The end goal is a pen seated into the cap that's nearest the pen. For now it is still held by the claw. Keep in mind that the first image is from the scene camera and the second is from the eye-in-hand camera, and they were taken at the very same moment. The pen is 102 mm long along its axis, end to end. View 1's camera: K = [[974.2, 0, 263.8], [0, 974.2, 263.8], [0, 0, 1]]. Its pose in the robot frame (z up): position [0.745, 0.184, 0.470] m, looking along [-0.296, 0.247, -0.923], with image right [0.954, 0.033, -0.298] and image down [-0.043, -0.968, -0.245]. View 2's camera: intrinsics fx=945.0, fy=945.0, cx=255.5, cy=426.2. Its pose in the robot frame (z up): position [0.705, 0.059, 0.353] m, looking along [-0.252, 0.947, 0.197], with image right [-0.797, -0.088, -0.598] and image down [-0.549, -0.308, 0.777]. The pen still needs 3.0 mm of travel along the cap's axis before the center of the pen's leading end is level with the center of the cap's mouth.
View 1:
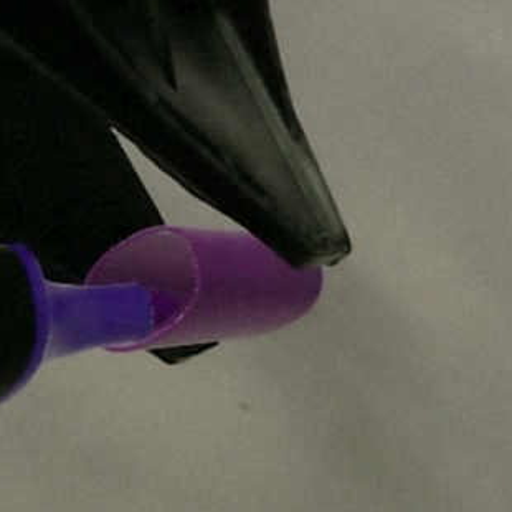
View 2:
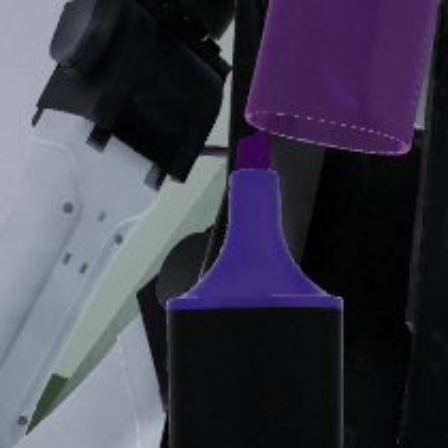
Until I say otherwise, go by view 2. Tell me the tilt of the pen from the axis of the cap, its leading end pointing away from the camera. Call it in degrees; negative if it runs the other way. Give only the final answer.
+1
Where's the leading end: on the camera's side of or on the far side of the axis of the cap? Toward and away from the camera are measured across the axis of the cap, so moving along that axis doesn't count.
camera's side
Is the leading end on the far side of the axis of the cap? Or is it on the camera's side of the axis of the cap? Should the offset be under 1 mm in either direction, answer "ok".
camera's side
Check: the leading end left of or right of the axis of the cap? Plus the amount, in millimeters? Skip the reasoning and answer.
left, 11 mm
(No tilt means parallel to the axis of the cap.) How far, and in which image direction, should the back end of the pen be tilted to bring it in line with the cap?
12° to the left
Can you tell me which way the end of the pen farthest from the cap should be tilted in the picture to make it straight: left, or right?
Left
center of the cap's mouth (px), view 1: (137, 290)
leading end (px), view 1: (179, 307)
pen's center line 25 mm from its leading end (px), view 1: (10, 327)
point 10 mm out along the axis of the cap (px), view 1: (84, 292)
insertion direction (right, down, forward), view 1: [0.65, 0.00, 0.76]
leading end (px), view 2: (254, 130)
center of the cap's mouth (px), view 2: (326, 134)
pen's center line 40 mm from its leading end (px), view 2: (256, 389)
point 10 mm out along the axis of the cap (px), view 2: (313, 196)
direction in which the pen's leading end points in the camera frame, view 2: [-0.01, -1.00, -0.07]
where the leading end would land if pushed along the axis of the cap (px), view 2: (258, 111)
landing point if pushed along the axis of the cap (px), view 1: (195, 307)
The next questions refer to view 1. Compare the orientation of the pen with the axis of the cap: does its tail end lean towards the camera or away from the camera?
away
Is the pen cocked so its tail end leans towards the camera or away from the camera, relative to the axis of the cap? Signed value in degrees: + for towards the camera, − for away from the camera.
-12
